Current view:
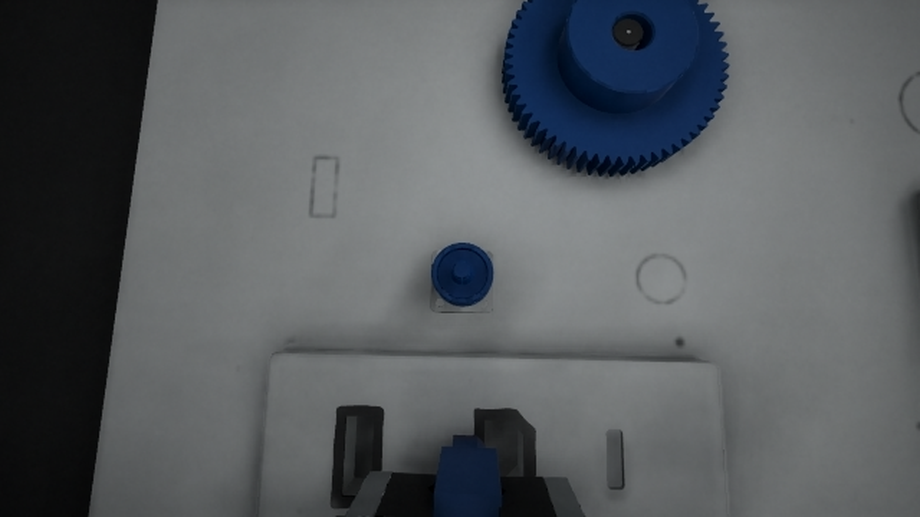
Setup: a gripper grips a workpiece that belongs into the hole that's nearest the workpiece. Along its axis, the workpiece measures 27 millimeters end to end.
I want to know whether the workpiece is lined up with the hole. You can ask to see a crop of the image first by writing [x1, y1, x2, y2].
[380, 347, 550, 517]
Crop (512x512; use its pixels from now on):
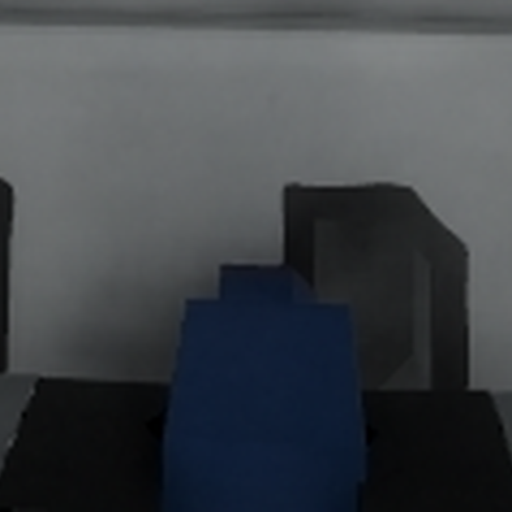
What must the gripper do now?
Swing the workpiece's back end 7° toward the camera, pivoting on its leading end. Shift the workpiece 9 mm right and 1 mm toward the camera. Then guide it straight in.
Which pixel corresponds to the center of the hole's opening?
(373, 337)
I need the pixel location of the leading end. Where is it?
(266, 368)
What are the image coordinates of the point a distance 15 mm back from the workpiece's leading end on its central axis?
(263, 490)
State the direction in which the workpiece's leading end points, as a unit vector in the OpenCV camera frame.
[0.04, 0.00, 1.00]
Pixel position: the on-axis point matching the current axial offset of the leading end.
(374, 342)
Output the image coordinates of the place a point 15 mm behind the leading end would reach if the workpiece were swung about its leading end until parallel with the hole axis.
(267, 462)
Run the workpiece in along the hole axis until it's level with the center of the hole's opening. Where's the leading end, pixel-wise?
(266, 362)
